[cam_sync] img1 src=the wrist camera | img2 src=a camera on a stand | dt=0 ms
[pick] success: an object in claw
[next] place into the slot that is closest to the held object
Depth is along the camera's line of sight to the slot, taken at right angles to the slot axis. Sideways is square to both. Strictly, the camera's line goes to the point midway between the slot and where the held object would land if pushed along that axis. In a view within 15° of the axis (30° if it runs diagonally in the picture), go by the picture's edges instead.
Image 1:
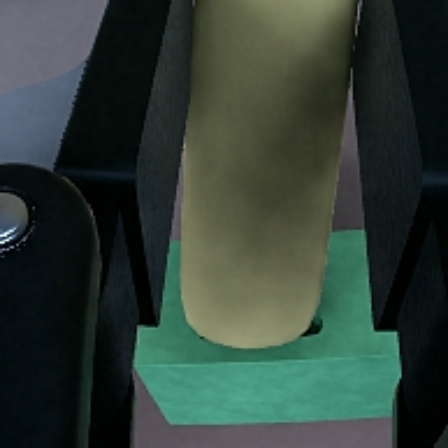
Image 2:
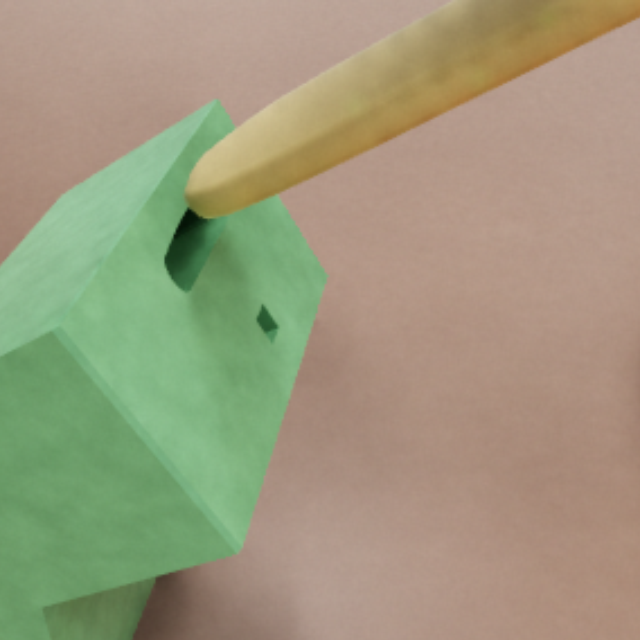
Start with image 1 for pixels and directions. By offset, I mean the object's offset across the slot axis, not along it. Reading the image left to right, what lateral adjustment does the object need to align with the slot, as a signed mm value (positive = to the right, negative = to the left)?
+3.3 mm

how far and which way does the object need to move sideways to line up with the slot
3.3 mm right

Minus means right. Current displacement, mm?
3.3 mm

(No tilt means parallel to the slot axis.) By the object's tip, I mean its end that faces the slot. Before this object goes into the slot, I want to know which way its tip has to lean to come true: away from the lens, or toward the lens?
Toward the lens

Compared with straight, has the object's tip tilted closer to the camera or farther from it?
Farther from the camera.

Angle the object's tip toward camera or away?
toward

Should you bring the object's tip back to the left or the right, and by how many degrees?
The right, 10°

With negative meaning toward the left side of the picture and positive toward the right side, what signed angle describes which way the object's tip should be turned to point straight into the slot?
+10°

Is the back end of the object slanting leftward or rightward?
It slants rightward.

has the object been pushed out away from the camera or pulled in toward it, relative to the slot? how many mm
pulled in toward the camera, 3.9 mm

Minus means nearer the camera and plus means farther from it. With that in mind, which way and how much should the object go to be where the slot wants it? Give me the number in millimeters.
+3.9 mm

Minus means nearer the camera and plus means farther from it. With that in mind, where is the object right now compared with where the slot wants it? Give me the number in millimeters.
-3.9 mm
